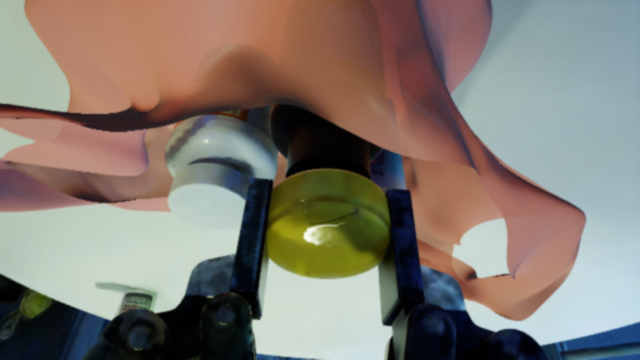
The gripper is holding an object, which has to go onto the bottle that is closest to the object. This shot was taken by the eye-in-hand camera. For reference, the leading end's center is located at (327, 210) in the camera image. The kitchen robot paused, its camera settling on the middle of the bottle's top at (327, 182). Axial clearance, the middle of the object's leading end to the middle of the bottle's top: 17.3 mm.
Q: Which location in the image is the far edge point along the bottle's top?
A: (326, 206)
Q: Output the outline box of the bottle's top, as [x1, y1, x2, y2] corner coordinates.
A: [285, 153, 370, 206]
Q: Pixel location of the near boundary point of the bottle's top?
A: (328, 153)
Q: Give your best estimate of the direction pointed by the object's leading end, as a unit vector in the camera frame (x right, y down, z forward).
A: [0.02, -0.73, 0.68]
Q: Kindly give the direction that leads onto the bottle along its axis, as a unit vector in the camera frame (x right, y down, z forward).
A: [0.04, -0.79, 0.61]
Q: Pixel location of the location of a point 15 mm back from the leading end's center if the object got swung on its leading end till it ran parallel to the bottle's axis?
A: (325, 251)
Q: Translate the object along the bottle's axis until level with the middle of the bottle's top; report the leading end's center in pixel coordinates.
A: (328, 170)
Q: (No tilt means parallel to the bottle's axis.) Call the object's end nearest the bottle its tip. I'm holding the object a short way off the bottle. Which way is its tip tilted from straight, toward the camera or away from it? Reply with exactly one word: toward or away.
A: away
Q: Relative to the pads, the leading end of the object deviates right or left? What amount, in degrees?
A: 0 degrees
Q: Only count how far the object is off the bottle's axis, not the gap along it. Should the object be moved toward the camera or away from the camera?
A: away from the camera
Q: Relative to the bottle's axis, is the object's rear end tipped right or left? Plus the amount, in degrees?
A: right, 1 degree
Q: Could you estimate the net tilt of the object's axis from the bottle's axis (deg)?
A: 5 degrees
